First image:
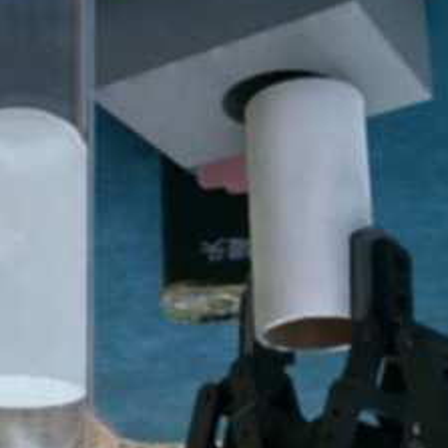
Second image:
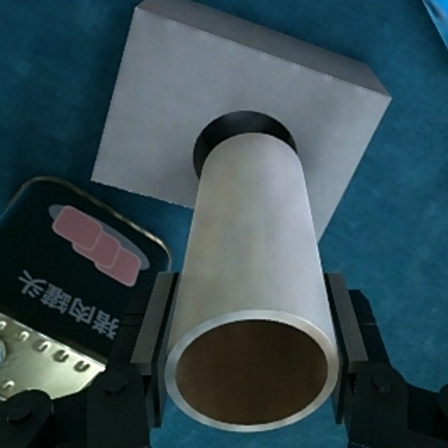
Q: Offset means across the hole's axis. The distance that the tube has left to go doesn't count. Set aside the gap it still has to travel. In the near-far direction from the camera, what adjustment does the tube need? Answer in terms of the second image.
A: Move it nearer the camera.

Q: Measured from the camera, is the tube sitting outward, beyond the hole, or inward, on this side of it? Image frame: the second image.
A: Outward

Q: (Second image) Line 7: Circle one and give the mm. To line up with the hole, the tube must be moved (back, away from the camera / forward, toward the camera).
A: Forward, toward the camera, 9.3 mm

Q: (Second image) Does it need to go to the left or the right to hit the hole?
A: left

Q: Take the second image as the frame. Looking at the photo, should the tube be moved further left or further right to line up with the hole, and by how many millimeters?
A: Further left, 3.4 mm

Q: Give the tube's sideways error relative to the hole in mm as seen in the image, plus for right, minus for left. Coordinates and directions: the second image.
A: +3.4 mm
